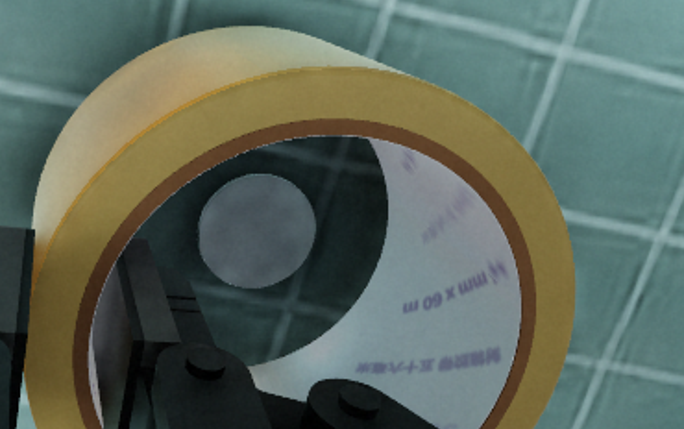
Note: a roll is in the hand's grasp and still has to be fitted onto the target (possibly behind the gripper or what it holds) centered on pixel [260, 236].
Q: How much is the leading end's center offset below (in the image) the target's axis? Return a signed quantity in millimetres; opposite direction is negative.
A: -2.2

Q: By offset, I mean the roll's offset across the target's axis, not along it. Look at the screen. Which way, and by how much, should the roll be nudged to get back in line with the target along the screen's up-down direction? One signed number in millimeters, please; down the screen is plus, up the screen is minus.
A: +2.2 mm

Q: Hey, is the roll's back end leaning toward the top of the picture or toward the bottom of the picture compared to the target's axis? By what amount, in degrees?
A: 0°

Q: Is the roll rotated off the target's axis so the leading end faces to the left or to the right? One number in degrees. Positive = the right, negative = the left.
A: 0

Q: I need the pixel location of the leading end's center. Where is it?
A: [237, 229]

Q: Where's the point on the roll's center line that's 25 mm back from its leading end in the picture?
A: [265, 275]

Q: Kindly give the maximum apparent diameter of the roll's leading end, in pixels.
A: 405

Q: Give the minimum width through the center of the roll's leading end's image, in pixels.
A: 368

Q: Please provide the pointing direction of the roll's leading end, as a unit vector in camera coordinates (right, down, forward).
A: [-0.12, -0.29, 0.95]

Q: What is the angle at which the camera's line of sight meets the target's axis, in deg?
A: 27

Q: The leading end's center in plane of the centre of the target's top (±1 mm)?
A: Yes

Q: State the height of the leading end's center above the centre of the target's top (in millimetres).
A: 0.4

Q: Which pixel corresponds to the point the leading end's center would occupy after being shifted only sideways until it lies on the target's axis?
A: [260, 236]

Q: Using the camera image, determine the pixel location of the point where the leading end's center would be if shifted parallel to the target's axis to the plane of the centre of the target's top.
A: [236, 228]

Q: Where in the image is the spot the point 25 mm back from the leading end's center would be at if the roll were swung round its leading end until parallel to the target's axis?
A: [265, 274]
